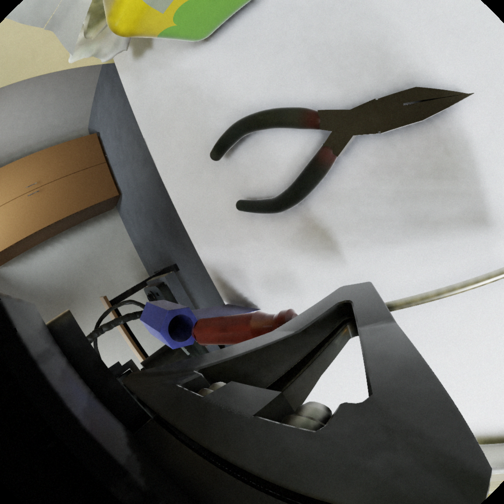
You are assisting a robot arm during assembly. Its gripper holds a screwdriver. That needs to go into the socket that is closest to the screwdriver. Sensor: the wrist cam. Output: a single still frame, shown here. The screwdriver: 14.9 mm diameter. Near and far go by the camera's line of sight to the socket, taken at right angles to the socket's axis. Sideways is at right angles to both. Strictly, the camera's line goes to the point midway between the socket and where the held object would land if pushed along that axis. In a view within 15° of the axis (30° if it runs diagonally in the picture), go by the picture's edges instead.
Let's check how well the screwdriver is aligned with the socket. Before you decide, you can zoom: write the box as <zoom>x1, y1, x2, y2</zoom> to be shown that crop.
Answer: <zoom>160, 280, 290, 410</zoom>
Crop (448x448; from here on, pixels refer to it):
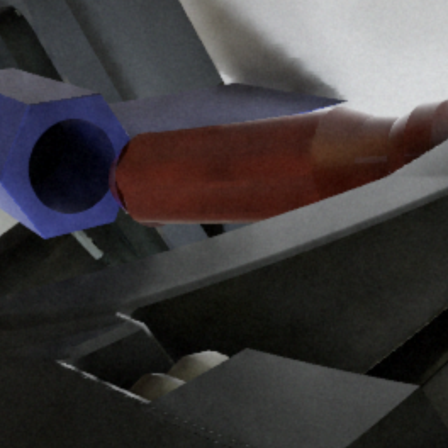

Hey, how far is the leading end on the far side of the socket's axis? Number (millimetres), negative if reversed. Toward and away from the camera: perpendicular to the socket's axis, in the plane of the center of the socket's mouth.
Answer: 4.5

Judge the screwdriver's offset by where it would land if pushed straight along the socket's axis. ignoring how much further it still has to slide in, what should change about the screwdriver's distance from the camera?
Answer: make it closer

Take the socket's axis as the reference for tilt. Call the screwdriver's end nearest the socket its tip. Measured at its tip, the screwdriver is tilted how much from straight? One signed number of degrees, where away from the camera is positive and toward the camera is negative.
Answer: -3°

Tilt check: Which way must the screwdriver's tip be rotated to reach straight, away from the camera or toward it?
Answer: The tip must be rotated 3° away from the camera.

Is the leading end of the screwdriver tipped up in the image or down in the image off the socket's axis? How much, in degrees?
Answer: 16° down

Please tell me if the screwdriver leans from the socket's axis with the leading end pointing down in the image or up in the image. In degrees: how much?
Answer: 16° down

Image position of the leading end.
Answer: [129, 180]

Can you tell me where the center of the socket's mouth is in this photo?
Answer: [73, 166]

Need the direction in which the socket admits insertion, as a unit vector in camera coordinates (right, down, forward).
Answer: [-0.69, 0.07, 0.72]

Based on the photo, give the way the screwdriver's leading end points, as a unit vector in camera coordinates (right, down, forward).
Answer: [-0.78, 0.27, 0.56]

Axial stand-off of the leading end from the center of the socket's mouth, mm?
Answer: 10.6 mm

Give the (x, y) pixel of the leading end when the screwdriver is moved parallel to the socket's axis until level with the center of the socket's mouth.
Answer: [98, 167]

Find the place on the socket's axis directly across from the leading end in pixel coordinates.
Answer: [103, 180]
